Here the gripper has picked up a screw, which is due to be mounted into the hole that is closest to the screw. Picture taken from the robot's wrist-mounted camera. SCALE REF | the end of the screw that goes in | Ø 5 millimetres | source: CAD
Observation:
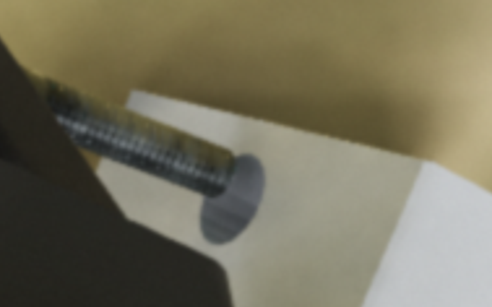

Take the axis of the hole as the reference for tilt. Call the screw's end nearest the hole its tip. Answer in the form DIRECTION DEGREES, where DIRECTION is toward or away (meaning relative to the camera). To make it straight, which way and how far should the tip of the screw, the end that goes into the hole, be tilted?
toward 5

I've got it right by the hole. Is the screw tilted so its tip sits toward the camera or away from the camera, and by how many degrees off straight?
Tip away from the camera, 5°

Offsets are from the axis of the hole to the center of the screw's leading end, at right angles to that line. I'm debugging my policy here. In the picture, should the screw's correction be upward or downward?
Downward

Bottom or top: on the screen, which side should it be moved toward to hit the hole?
bottom

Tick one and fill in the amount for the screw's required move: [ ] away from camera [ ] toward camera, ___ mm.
Toward camera, 2 mm

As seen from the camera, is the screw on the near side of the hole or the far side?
far

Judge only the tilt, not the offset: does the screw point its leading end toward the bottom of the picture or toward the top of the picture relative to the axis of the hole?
Up

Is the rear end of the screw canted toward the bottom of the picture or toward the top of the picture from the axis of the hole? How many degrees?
Down, 4°

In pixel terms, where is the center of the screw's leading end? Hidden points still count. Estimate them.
[221, 174]

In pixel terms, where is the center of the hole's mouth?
[231, 199]

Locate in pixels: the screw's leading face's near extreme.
[236, 181]

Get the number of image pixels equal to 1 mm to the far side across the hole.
5.8

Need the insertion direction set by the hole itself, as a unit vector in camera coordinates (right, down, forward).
[0.81, 0.40, 0.43]

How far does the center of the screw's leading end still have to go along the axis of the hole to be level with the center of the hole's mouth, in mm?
1 mm

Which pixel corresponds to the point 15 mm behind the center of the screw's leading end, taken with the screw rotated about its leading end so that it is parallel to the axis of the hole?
[96, 111]

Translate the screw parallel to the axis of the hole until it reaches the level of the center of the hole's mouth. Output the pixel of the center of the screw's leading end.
[231, 179]
